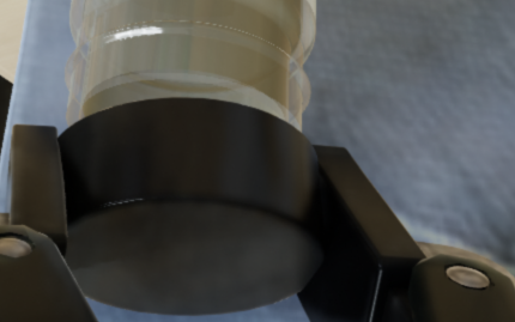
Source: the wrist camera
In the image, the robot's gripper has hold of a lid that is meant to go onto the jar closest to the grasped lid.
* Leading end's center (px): (179, 168)
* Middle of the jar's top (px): (181, 130)
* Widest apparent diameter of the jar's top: 236 px
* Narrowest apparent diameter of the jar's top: 104 px
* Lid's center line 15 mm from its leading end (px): (182, 258)
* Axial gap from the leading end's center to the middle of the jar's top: 5.6 mm
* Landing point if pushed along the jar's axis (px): (182, 136)
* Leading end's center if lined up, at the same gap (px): (178, 163)
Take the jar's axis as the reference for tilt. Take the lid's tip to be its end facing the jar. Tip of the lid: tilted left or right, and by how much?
Left by 5°
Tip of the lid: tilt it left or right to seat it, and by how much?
Right by 5°
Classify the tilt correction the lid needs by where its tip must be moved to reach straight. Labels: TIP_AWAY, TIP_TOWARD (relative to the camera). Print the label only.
TIP_TOWARD
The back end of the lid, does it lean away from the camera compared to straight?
No
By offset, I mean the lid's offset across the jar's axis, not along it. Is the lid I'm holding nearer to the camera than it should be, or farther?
It's farther than it should be.
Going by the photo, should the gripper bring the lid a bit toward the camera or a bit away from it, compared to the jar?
A bit toward the camera, 2.0 mm.
